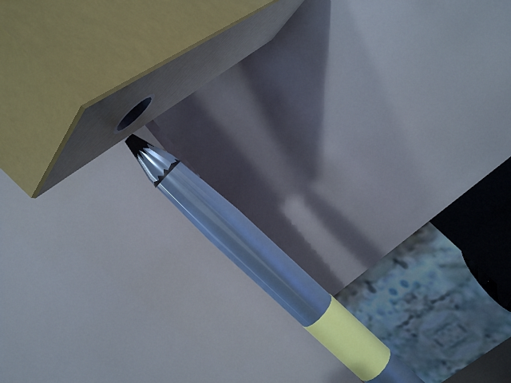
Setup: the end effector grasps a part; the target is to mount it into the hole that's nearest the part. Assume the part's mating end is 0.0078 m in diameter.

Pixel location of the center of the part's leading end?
(128, 137)

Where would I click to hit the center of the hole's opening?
(134, 114)

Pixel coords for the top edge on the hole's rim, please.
(151, 97)

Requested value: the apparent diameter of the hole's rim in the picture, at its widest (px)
47

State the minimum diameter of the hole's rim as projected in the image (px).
10

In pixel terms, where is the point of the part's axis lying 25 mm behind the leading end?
(222, 224)

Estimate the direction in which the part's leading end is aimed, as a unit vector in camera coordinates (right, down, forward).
[-0.72, -0.68, -0.12]

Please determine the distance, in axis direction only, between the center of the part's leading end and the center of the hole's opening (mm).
3.0

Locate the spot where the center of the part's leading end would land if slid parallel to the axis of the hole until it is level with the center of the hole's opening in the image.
(117, 126)

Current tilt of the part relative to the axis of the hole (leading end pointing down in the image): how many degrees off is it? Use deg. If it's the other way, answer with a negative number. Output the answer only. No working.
+2

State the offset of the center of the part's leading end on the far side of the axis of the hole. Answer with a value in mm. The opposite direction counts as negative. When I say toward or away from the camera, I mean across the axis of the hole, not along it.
-2.2

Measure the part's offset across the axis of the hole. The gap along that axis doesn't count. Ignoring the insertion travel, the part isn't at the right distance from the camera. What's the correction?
Move it farther from the camera.

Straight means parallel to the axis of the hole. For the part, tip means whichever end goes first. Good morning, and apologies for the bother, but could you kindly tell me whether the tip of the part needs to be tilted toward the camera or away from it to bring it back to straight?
Away

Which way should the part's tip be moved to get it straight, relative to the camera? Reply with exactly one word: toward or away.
away
